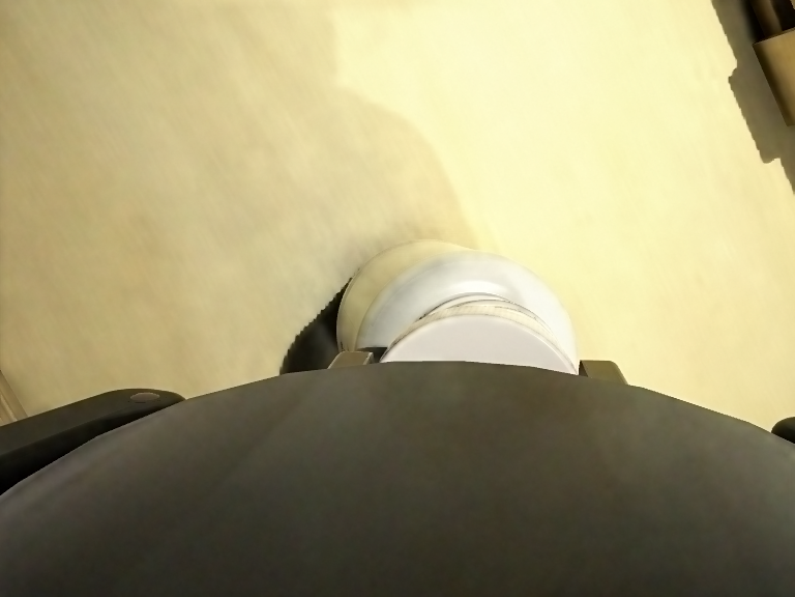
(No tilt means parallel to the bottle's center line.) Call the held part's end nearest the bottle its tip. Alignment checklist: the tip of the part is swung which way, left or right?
right

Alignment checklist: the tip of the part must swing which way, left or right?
left

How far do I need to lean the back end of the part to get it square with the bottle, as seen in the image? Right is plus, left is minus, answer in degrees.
13°

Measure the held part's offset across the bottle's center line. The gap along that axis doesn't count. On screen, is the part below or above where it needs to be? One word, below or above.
above

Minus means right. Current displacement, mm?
10.2 mm

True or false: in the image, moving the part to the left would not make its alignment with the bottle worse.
False
